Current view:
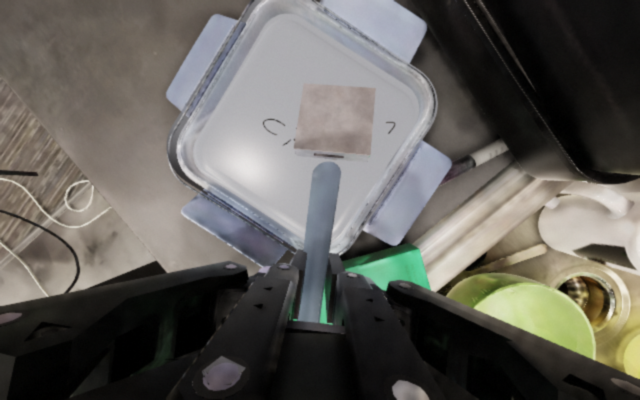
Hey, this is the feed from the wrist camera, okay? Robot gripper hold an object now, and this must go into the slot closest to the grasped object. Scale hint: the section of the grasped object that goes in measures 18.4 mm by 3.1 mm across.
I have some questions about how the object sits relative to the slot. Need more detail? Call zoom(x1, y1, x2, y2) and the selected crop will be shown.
zoom(250, 110, 400, 260)
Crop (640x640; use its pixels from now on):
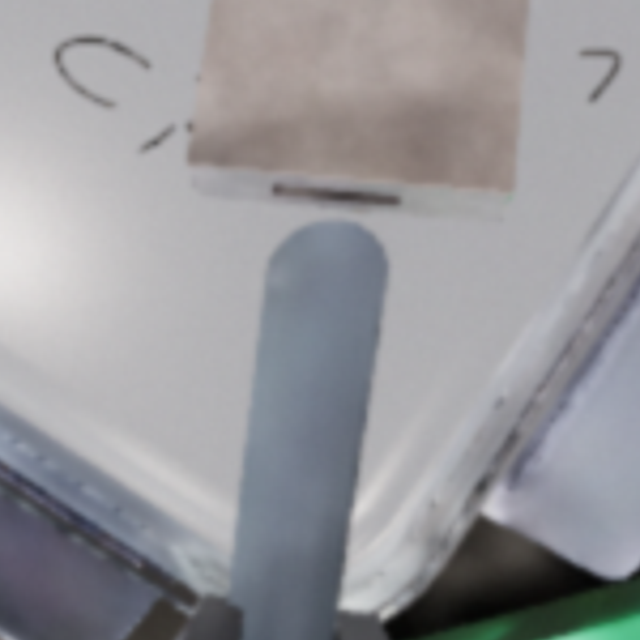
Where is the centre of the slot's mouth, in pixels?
(335, 195)
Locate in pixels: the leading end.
(332, 222)
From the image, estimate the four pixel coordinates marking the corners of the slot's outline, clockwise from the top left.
(271, 184), (400, 195), (399, 206), (273, 195)
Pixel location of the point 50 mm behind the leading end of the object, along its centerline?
(294, 556)
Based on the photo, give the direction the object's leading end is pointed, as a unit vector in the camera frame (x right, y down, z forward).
[0.11, -0.95, 0.29]
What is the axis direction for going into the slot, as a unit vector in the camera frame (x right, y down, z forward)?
[0.12, -0.97, 0.21]
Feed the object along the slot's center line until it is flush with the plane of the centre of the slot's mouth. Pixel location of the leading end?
(335, 196)
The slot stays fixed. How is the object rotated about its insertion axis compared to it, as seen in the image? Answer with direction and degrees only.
counterclockwise 15 degrees
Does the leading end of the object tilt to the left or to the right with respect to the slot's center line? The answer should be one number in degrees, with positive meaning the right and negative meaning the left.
0
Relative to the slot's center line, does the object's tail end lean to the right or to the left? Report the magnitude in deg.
0°
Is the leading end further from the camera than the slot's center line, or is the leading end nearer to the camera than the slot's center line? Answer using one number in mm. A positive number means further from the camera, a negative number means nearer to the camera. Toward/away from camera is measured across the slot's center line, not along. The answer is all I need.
0
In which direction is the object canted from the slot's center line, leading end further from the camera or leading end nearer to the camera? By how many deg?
Further, 5°
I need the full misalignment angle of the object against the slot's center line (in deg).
5°
